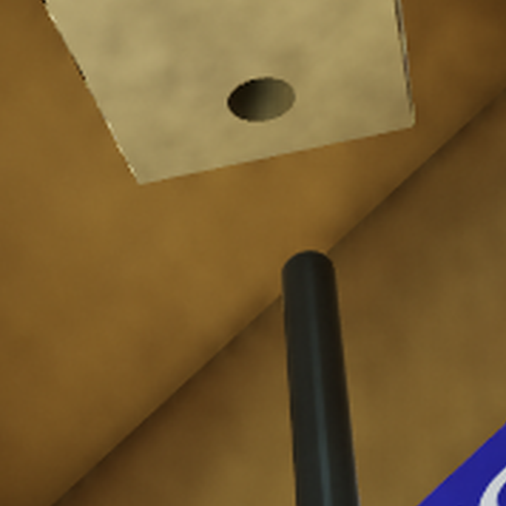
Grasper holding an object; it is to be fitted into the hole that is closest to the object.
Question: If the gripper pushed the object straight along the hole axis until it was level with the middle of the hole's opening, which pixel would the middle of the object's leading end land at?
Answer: (295, 109)

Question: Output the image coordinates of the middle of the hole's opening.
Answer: (261, 100)

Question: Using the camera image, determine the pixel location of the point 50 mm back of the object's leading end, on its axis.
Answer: (325, 485)

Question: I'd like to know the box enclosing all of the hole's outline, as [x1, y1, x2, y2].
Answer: [227, 77, 295, 121]

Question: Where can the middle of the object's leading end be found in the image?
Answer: (307, 263)

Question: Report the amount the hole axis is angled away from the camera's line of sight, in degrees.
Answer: 53°

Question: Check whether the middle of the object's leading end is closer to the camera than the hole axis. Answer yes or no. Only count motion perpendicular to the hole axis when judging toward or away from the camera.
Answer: no

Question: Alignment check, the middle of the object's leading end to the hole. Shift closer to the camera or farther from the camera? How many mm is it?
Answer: closer, 4.1 mm

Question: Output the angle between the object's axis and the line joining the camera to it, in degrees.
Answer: 44°

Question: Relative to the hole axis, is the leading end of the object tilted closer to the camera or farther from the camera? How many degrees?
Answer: farther, 16°

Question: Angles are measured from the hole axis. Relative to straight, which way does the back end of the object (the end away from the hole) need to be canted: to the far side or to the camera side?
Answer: Far side

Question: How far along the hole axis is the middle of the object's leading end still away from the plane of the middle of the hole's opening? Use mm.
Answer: 33.0 mm

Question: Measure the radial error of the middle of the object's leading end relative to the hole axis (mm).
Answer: 7.4 mm
